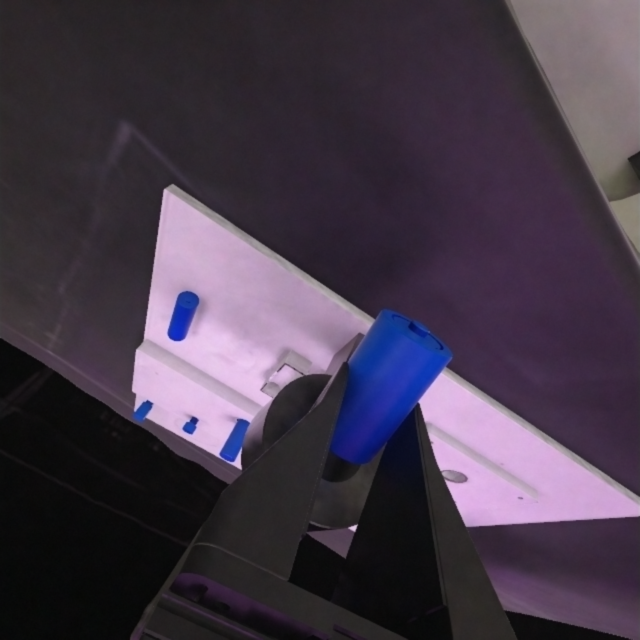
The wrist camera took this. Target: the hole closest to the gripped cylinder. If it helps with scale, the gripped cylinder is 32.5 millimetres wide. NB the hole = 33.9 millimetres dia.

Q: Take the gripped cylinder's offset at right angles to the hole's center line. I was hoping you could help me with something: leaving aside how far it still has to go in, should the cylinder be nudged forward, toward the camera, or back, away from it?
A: forward

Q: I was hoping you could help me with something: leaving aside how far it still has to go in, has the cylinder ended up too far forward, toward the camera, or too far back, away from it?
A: back

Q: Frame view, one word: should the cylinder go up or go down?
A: down

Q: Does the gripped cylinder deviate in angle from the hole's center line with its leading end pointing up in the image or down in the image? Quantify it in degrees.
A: Down, 23°

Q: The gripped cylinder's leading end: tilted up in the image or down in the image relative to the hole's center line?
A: Down

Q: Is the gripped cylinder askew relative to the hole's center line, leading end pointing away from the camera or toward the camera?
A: Toward

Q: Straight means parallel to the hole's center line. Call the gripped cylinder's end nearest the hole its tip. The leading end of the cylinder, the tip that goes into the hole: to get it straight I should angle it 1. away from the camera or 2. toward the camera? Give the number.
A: 1
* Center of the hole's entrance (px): (333, 441)
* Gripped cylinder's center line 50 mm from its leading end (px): (405, 347)
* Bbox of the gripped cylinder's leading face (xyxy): [311, 408, 374, 465]
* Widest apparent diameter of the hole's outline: 78 px
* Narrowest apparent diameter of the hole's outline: 62 px
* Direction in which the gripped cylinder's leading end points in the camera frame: [-0.48, 0.82, 0.31]
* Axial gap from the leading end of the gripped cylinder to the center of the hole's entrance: 8 mm
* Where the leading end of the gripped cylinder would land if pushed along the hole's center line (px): (335, 438)
